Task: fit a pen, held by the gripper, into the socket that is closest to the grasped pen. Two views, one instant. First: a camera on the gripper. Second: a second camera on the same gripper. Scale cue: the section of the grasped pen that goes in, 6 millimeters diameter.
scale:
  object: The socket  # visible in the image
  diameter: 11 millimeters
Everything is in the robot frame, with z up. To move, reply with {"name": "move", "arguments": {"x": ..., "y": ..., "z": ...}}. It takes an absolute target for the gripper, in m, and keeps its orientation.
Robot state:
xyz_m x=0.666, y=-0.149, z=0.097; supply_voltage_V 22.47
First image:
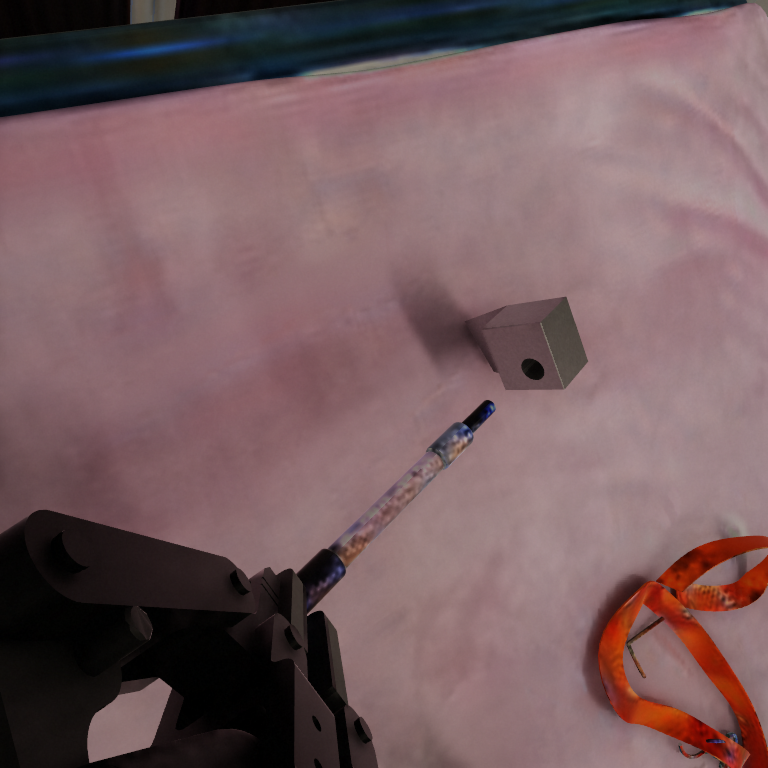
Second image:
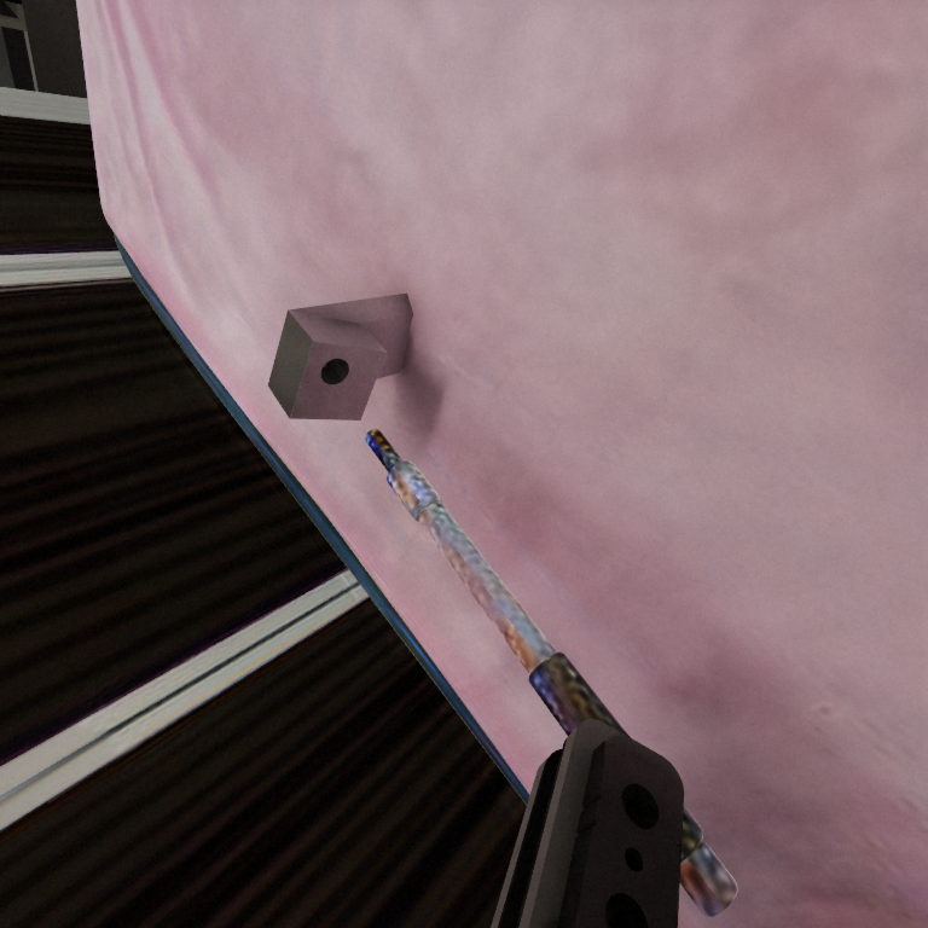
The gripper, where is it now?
x=0.666, y=-0.149, z=0.097
